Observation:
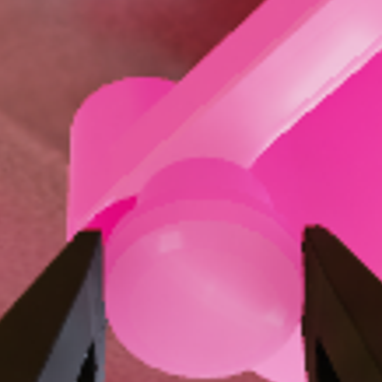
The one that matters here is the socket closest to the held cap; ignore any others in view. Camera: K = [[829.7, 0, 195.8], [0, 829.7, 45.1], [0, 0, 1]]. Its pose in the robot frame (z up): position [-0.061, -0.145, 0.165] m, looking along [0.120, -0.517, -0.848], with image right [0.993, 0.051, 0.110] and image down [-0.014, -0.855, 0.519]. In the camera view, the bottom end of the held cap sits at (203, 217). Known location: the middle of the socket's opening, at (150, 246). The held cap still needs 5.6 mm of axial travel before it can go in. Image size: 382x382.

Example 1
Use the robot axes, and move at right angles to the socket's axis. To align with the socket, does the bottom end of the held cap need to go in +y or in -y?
-y
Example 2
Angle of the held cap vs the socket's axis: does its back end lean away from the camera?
No
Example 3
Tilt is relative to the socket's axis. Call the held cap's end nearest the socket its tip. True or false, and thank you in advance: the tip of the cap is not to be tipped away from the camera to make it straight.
True
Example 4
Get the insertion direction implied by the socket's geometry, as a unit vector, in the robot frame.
[0.00, 0.00, -1.00]
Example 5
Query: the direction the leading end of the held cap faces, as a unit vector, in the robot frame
[0.12, -0.14, -0.98]
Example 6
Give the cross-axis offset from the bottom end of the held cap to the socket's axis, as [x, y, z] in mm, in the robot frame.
[-7.9, -11.4, 0.0]
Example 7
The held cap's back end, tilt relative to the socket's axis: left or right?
Left
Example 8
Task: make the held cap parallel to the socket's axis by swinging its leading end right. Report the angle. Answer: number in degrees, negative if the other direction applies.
-6
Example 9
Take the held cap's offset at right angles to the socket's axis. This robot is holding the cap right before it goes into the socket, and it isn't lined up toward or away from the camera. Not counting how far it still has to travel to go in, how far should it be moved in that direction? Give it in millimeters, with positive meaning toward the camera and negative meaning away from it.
-10.3 mm
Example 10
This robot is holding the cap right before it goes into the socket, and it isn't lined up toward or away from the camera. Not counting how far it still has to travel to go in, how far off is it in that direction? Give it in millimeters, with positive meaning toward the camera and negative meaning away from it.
+10.3 mm
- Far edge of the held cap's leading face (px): (208, 273)
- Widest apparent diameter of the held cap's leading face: 139 px
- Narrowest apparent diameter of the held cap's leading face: 116 px
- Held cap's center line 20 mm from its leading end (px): (203, 302)
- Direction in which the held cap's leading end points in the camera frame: [0.01, -0.39, 0.92]
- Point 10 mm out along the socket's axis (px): (154, 291)
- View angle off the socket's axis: 45°
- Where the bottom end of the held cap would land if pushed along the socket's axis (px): (199, 193)
